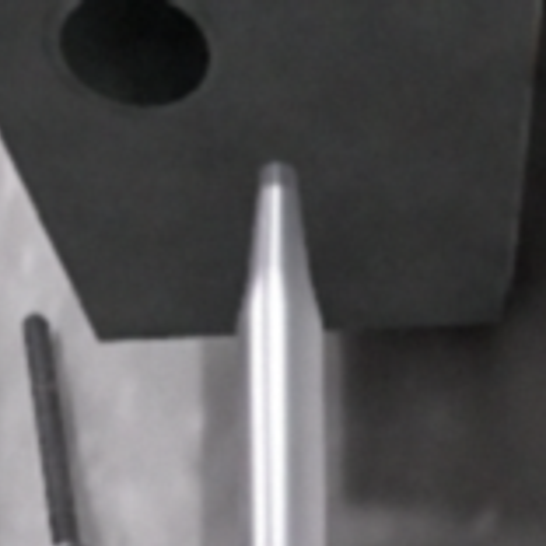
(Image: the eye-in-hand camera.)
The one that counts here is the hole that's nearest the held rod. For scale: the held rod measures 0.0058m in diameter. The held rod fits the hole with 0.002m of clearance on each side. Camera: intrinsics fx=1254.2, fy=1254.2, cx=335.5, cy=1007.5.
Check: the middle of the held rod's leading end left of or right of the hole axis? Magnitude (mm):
Right, 9.4 mm
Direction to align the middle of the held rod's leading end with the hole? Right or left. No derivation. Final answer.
Left
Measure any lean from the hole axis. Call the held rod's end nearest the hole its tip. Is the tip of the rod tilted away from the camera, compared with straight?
No
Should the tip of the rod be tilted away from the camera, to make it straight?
Yes
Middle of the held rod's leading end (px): [277, 173]
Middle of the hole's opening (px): [135, 52]
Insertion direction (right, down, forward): [-0.01, -1.00, 0.02]
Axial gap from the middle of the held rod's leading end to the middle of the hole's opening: 7.5 mm
